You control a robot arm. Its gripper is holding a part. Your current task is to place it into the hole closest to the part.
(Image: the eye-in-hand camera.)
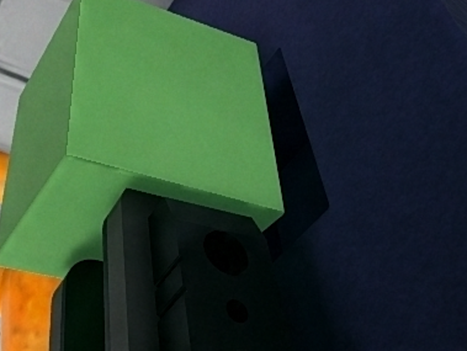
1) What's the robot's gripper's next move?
Roll the part 7° counterclockwise, as seen from its tail end. Then push it straight in.
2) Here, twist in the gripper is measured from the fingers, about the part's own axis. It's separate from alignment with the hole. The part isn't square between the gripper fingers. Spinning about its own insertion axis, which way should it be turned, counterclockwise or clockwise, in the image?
counterclockwise
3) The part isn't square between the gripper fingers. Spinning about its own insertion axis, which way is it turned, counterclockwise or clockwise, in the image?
clockwise
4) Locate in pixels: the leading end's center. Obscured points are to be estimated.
(219, 170)
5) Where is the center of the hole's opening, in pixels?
(245, 179)
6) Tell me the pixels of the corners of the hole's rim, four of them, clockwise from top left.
(280, 46), (330, 207), (208, 324), (189, 161)
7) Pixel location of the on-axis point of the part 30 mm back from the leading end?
(68, 128)
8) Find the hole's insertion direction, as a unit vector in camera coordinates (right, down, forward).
[0.88, 0.32, 0.34]
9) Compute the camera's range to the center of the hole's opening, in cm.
12.9 cm
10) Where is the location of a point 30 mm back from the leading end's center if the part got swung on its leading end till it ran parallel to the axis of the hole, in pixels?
(69, 124)
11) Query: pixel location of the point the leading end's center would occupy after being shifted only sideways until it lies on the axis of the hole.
(220, 172)
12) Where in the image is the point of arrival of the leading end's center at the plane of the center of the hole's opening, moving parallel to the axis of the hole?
(244, 178)
